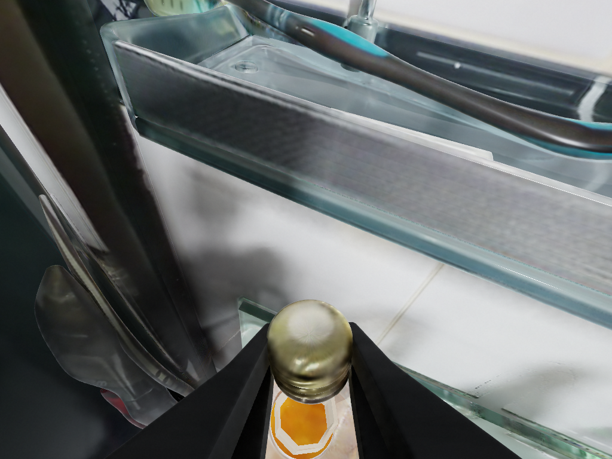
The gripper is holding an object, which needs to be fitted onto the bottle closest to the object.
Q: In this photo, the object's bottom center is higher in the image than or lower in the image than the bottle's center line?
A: Higher
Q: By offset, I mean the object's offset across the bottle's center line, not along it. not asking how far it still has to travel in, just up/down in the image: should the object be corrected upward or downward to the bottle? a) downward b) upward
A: a
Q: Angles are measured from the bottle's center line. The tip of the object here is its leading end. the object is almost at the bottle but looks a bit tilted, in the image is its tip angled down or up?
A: its tip is angled down.
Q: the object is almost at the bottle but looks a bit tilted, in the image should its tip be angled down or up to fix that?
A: its tip should be angled up.
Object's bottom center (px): [311, 360]
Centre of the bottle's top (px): [307, 411]
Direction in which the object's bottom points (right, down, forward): [0.01, 0.73, 0.69]
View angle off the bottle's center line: 12°
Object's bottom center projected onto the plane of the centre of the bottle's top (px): [306, 370]
